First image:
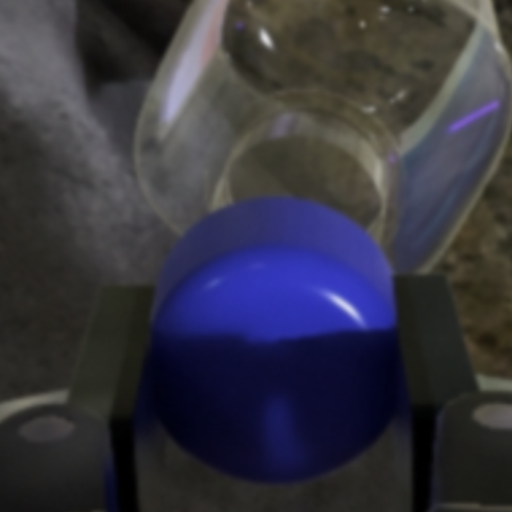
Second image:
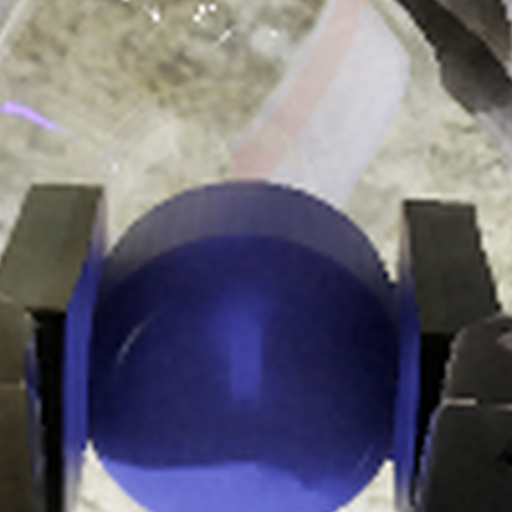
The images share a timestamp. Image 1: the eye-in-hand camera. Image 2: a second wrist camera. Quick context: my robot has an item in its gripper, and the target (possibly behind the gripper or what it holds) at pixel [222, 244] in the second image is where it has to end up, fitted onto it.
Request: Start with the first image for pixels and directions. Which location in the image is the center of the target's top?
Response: (297, 218)
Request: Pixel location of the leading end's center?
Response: (276, 311)
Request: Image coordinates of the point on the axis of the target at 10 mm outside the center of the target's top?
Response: (291, 242)
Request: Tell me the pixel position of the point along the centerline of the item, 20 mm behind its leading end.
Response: (273, 382)
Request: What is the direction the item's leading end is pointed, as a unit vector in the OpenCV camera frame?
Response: [0.04, -0.34, 0.94]
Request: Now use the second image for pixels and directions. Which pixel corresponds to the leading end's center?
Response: (243, 327)
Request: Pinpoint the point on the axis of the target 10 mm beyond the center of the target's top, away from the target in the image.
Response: (227, 273)
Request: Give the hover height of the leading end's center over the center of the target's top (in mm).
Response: 30.4 mm
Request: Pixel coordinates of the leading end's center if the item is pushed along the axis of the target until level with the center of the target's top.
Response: (224, 230)
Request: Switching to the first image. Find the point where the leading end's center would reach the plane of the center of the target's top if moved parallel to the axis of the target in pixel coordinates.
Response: (295, 229)
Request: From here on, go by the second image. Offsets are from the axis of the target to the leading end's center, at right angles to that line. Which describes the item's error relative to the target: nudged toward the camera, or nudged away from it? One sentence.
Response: It's nudged toward the camera.
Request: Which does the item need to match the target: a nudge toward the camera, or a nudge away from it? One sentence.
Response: It needs a nudge away from the camera.
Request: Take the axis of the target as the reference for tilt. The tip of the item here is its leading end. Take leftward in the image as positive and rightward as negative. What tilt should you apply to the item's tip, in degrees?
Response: 5°
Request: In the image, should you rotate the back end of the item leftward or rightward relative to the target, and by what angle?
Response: Rightward, 5°
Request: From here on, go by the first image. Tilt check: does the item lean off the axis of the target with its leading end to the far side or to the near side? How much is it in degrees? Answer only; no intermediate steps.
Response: Far side, 1 degree
